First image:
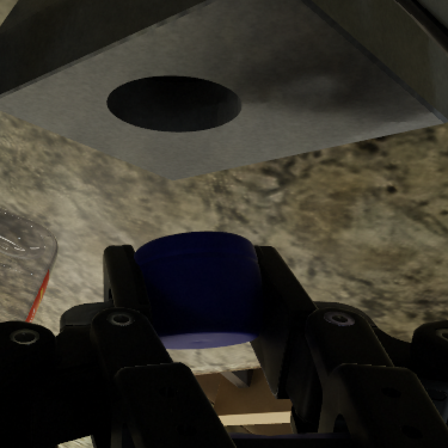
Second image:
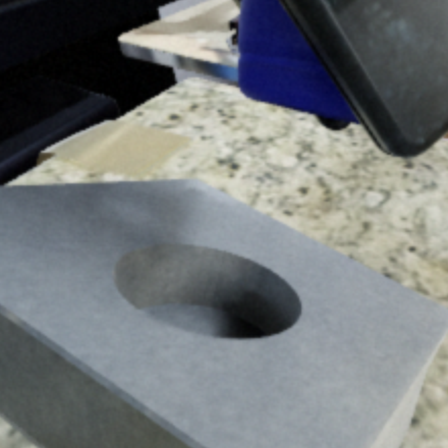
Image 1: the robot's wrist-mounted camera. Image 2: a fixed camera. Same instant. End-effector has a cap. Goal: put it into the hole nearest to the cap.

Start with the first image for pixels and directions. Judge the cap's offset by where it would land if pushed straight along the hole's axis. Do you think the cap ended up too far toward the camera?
No
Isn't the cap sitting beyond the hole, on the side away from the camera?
Yes
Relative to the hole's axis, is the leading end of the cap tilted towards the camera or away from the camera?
away
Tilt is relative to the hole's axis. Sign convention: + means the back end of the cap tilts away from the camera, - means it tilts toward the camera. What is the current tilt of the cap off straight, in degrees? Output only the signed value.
-5
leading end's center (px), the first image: (192, 248)
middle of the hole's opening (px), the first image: (173, 106)
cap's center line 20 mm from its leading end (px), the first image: (199, 327)
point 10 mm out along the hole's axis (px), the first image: (170, 146)
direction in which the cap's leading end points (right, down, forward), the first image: [-0.04, -0.95, 0.30]
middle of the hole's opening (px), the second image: (214, 285)
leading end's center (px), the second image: (326, 116)
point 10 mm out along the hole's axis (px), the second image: (226, 233)
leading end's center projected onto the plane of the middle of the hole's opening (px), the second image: (278, 276)
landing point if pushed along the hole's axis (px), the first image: (198, 129)
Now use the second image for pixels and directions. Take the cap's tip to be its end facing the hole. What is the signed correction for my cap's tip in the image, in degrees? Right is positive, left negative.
-8°
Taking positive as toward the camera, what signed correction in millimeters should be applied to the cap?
+10.9 mm
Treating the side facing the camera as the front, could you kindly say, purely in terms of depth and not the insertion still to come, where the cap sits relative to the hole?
Behind it
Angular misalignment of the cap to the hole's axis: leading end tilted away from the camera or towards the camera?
towards
